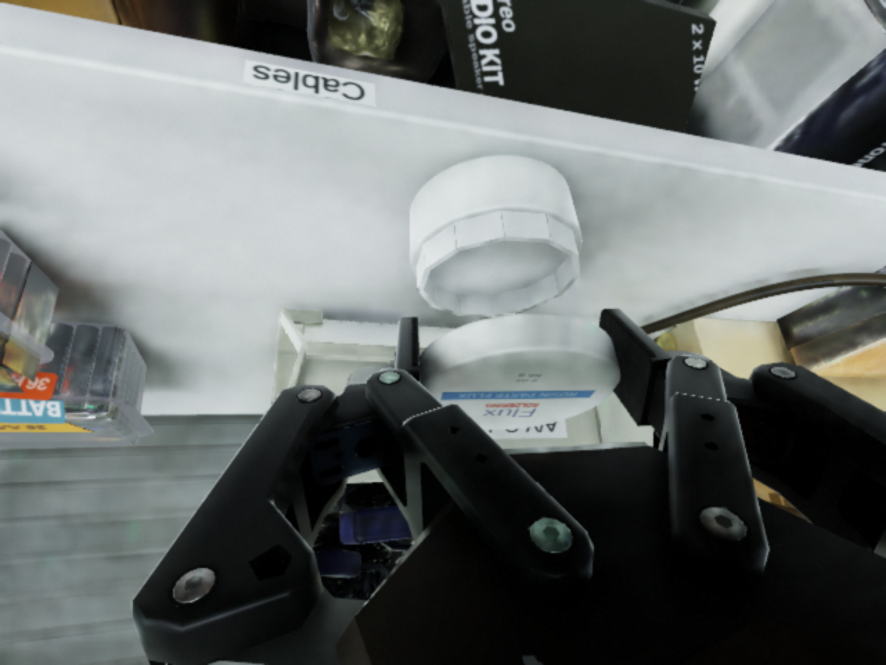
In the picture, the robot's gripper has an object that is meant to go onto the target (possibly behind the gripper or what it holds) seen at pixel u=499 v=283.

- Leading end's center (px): [512, 362]
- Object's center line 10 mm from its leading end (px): [516, 390]
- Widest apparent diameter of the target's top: 163 px
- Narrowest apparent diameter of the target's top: 77 px
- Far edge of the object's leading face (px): [517, 397]
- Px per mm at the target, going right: 2.9
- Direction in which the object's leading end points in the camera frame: [-0.06, -0.86, 0.50]
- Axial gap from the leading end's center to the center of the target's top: 29 mm
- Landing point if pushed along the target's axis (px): [501, 283]
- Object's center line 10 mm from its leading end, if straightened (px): [516, 391]

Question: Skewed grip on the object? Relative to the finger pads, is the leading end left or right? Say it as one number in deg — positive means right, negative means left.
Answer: 0

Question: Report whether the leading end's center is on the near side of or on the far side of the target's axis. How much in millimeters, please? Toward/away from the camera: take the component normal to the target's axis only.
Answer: Far side, 1 mm

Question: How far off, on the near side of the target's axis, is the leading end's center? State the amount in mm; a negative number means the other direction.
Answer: -1

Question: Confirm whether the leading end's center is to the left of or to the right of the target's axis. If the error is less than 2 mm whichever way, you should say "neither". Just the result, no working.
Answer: neither

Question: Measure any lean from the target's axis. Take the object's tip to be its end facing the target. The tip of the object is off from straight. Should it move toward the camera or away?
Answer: toward

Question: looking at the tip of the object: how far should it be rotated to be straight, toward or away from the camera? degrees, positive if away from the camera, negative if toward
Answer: -7°
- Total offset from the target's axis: 1 mm
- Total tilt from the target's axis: 7°
